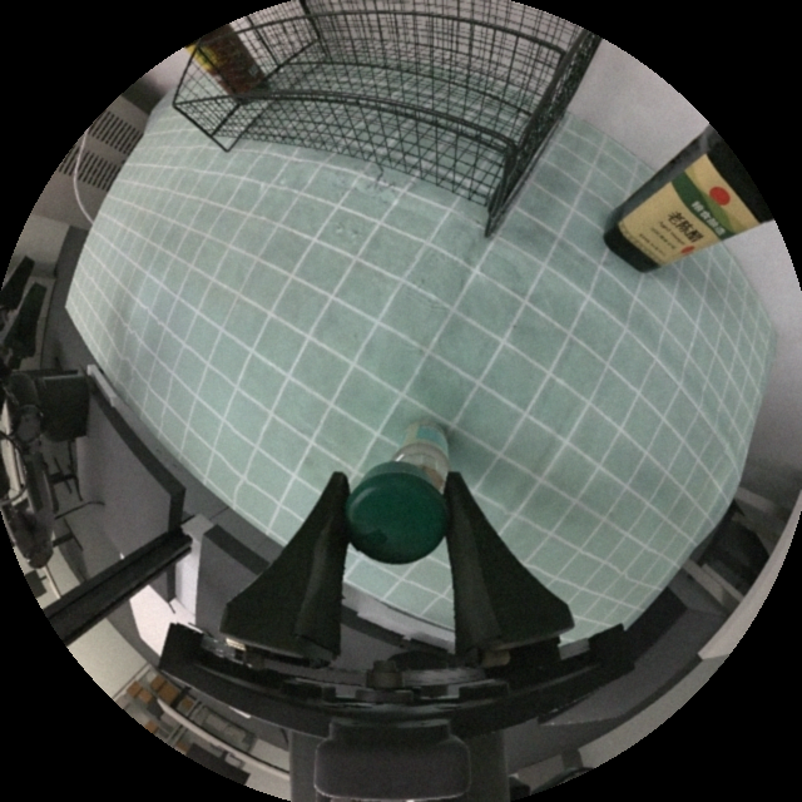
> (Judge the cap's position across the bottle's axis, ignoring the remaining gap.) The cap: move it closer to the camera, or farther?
Farther
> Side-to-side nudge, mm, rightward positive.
8.4 mm
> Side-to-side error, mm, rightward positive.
-8.4 mm
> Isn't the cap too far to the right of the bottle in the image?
No
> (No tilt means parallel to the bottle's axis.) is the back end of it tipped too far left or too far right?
right
